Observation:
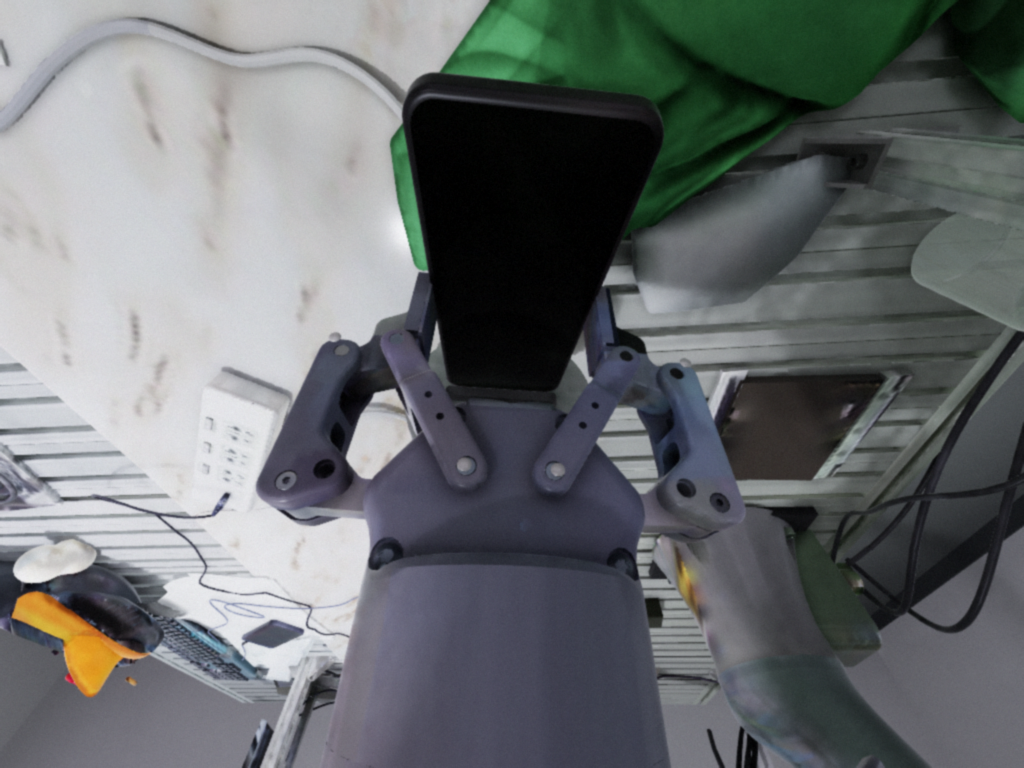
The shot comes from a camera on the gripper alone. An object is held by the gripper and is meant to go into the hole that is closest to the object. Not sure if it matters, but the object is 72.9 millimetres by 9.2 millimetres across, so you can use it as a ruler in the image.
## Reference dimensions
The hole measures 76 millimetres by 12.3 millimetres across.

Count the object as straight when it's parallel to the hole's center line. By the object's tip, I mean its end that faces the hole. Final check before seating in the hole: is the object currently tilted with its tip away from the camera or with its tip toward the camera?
It is tilted with its tip 10.2° away from the camera.

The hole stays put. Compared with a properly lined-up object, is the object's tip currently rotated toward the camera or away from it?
The tip is rotated 10.2° away from the camera.

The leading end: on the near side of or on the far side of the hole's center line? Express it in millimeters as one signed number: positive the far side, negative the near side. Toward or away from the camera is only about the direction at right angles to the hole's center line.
4.6

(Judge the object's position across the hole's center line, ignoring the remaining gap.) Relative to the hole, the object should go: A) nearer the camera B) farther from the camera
A

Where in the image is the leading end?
[502, 384]

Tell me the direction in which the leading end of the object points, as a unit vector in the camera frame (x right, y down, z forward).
[-0.08, 0.44, 0.89]

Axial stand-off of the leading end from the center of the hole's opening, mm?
7.6 mm

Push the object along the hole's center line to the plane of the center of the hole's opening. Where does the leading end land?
[501, 391]
